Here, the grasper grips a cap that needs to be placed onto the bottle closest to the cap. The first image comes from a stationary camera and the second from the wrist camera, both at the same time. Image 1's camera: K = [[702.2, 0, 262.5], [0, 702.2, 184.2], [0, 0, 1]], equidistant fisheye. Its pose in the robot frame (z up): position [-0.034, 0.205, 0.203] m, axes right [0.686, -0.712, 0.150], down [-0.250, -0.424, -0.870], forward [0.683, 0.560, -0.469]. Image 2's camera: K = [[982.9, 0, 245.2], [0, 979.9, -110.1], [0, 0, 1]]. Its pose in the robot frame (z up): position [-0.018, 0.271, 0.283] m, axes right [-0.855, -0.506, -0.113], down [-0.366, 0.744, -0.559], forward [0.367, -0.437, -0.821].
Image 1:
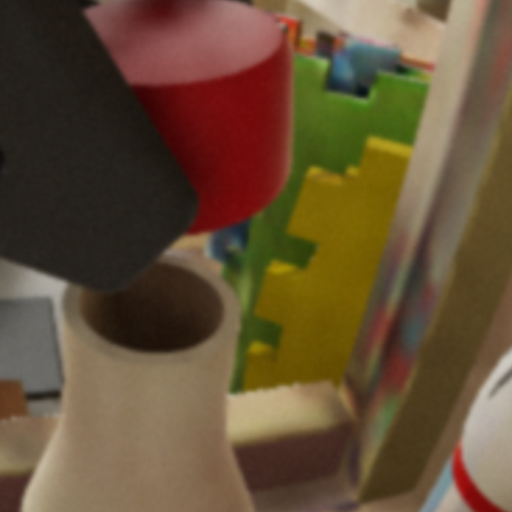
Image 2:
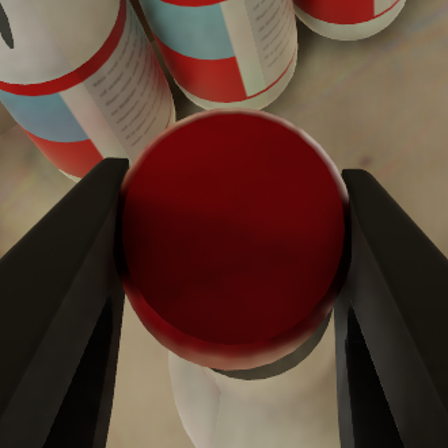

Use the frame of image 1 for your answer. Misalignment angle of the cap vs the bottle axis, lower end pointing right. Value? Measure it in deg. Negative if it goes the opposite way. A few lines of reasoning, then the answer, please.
Lower end at [169, 161]
10 mm back along its center line: [165, 74]
If it were straight, that would be at [178, 71]
The difference has a component of 13.2 px left
At about 10.31 px/mm, that's 13.2 / 10.31 = 1.3 mm
Its back end leans asin(1.3 / 10) = 7° that way, so its lower end points right
Answer: +7
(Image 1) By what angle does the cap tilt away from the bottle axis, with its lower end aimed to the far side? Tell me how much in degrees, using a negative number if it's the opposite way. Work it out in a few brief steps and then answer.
Lower end at [169, 161]
10 mm back along its center line: [165, 74]
If it were straight, that would be at [178, 71]
The difference has a component of 3.5 px to the near side
At about 3.52 px/mm, that's 3.5 / 3.52 = 1.0 mm
Its back end leans asin(1.0 / 10) = 6° that way, so its lower end points to the far side
Answer: +6
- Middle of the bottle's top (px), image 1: [152, 303]
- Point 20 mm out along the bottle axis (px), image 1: [165, 150]
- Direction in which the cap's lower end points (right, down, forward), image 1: [-0.03, 0.82, 0.57]
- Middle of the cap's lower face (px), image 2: [232, 246]
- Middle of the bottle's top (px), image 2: [251, 288]
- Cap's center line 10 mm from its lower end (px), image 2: [233, 230]
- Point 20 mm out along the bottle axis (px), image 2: [232, 248]
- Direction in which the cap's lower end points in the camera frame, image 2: [-0.02, 0.48, 0.87]
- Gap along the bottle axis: 18.8 mm
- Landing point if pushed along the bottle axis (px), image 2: [250, 284]
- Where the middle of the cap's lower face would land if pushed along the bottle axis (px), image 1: [156, 303]
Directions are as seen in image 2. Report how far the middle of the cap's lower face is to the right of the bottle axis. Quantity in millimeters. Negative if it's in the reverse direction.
-0.2
